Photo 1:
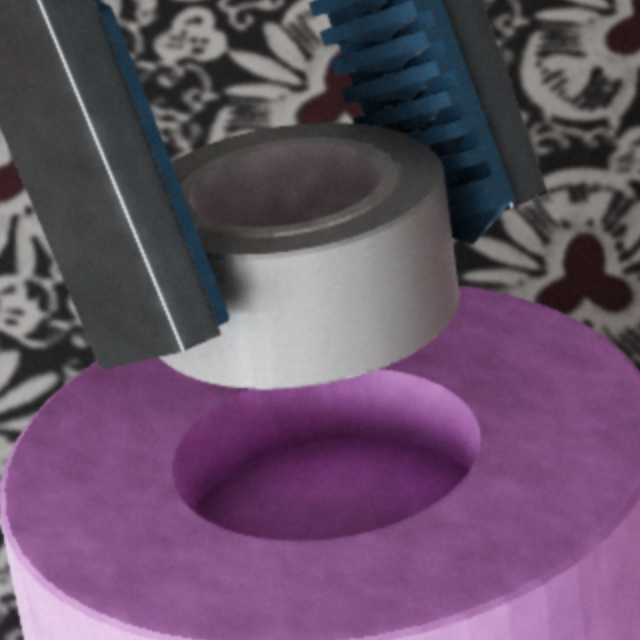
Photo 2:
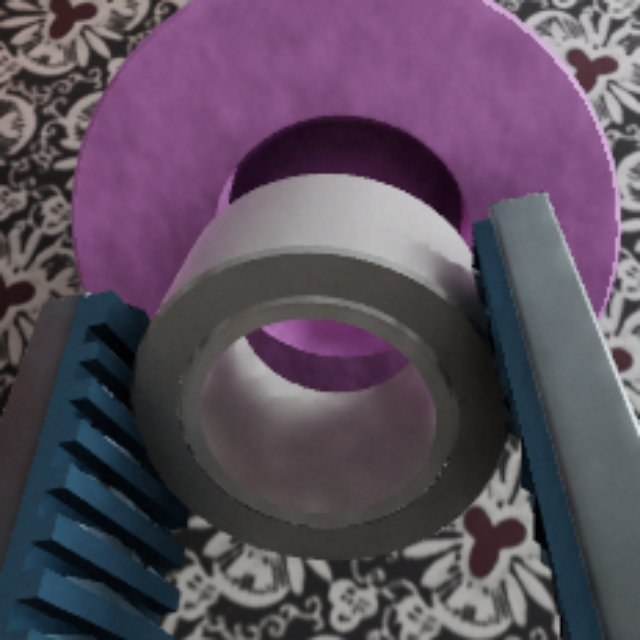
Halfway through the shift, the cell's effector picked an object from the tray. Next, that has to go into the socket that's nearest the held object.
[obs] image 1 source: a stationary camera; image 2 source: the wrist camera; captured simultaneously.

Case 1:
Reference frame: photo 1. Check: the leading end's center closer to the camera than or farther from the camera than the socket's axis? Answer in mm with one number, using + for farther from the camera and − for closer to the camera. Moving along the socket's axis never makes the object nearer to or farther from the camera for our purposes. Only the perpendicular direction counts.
1.9
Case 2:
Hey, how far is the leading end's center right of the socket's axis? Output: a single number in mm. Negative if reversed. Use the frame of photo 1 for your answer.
-0.2
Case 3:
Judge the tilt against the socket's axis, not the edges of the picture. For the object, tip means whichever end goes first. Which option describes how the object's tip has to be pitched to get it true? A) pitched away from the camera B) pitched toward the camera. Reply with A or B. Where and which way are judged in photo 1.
A
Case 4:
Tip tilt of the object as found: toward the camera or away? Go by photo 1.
As found, the tip is tilted 6° toward the camera.
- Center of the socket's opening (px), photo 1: [325, 452]
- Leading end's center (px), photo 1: [304, 318]
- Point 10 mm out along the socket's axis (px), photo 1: [315, 387]
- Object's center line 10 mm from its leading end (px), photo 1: [294, 247]
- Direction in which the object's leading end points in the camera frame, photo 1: [0.17, 0.86, 0.48]
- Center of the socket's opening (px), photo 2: [342, 240]
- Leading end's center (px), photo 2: [332, 314]
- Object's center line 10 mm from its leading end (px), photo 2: [324, 365]
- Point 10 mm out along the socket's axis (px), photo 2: [338, 269]
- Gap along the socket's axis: 19.4 mm
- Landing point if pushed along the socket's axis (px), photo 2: [339, 251]
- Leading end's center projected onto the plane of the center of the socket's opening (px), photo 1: [322, 444]
